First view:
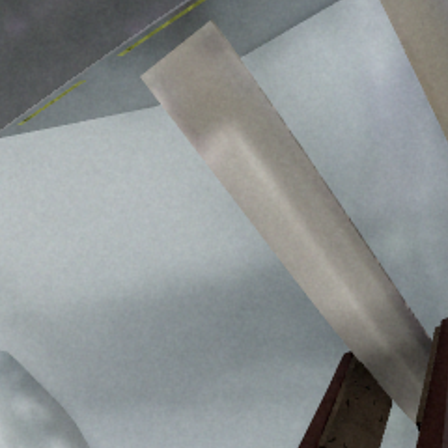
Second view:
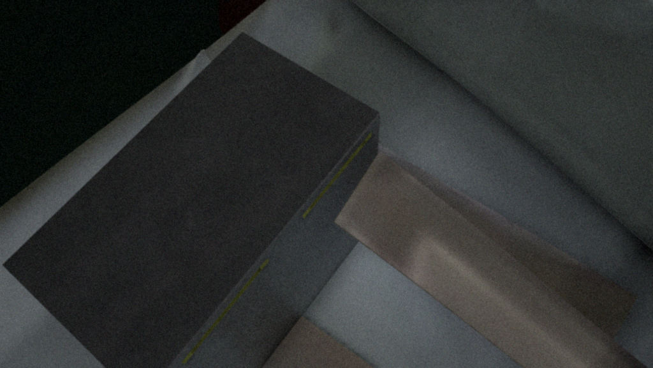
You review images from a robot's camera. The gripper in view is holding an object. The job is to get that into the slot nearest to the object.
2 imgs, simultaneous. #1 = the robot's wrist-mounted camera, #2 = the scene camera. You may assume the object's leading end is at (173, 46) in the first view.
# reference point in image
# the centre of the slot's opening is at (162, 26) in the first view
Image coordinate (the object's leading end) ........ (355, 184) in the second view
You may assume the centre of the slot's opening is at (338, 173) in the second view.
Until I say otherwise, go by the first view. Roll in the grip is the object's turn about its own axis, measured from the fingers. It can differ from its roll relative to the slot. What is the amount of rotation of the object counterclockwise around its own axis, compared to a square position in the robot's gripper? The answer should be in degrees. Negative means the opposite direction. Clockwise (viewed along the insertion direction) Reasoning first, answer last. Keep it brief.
Across its leading end, its midline runs from (138, 72) to (211, 19)
Square in the fingers, that would run from (138, 72) to (211, 19)
So it's rolled about 0°
Final answer: 0
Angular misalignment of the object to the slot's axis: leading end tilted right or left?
left
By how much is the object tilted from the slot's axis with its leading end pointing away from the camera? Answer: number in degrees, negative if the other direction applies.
-15
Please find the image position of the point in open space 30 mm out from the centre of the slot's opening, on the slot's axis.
(213, 141)
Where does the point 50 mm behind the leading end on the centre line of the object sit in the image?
(293, 208)
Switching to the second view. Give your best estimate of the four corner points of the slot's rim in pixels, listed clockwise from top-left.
(365, 139), (365, 143), (310, 210), (309, 207)
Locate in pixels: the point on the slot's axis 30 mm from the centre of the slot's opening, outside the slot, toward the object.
(431, 234)
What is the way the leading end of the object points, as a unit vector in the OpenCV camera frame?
[-0.80, -0.61, -0.02]
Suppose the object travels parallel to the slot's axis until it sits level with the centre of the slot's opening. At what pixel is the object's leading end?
(339, 173)
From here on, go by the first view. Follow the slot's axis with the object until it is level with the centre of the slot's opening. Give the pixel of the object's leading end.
(164, 26)
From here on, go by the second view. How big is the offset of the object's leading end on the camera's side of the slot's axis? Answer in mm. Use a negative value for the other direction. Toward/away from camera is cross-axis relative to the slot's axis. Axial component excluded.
-0.3
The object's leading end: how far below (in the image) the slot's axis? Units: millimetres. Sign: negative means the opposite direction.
-0.2
